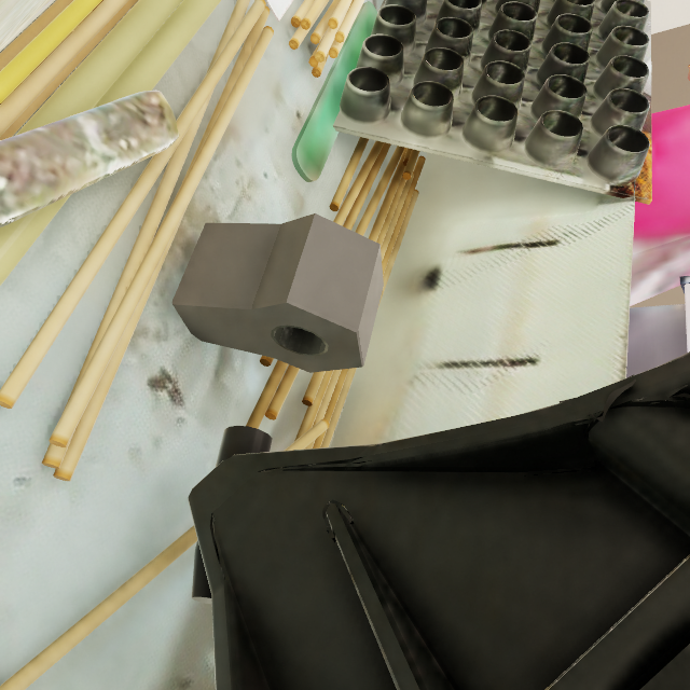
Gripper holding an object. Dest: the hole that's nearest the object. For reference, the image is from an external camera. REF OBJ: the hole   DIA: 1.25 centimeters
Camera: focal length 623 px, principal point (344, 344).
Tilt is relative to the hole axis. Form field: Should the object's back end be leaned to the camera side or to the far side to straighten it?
The back end should be leaned 5° to the far side.

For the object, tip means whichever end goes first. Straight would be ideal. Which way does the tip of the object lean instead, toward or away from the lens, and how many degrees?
Away from the lens, 5°

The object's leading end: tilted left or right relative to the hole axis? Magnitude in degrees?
left, 5 degrees
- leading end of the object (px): (248, 436)
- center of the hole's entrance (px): (299, 341)
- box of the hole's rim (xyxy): [273, 326, 325, 354]
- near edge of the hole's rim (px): (303, 329)
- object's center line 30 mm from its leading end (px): (215, 582)
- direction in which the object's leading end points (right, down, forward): [0.12, -0.84, 0.52]
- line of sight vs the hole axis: 64 degrees
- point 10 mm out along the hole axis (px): (287, 379)
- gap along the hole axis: 24.7 mm
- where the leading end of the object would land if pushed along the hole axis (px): (280, 337)
